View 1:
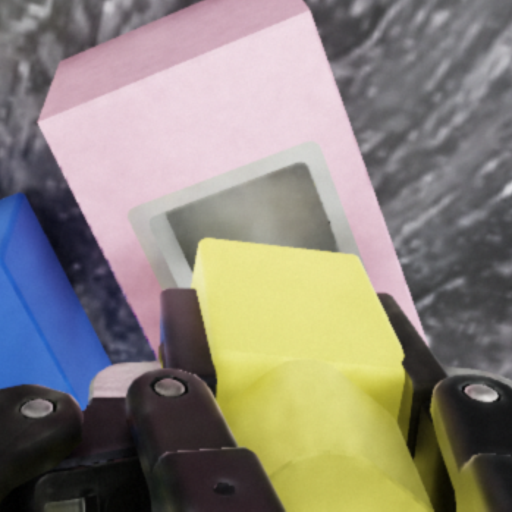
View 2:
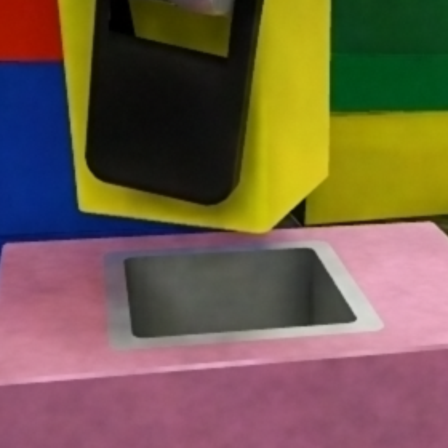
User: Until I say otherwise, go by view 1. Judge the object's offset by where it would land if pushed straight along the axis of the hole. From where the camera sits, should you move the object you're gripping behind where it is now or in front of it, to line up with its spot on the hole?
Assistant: In front
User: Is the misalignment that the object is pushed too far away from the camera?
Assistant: Yes
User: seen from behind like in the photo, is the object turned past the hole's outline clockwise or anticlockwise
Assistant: clockwise
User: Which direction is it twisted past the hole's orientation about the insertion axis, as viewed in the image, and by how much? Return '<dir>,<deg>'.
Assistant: clockwise,30.7
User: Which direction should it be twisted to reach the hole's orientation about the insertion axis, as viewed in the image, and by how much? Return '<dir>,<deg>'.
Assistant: counterclockwise,30.7
